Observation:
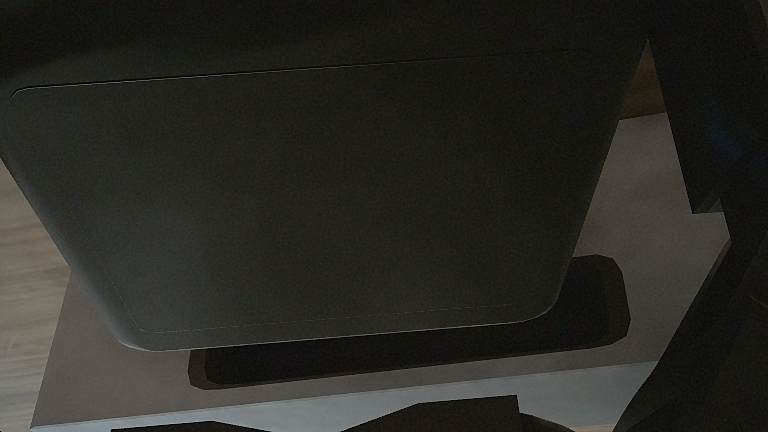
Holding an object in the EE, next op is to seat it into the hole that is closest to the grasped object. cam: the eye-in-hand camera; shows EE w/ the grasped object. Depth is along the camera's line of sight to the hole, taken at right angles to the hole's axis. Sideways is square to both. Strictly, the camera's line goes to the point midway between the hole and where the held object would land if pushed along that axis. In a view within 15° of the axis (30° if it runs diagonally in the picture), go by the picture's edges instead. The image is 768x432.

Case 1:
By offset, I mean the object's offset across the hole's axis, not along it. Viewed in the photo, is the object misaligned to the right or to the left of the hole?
Left

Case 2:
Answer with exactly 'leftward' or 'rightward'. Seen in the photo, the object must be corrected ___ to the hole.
rightward

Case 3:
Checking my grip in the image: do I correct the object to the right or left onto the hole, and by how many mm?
Right, 8 mm

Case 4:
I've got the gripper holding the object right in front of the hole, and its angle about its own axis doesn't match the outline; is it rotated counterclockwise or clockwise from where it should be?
It's rotated 5° counterclockwise from where it should be.

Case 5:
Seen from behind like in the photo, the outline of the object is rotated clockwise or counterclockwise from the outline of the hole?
counterclockwise

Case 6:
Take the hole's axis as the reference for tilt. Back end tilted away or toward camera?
toward

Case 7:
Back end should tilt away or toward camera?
away

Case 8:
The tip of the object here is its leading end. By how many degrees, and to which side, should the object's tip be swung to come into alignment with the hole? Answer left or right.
12 degrees, right

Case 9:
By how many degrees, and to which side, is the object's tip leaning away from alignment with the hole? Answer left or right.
12 degrees, left

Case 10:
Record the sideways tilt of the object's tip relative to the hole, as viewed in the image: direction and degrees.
Left, 12°
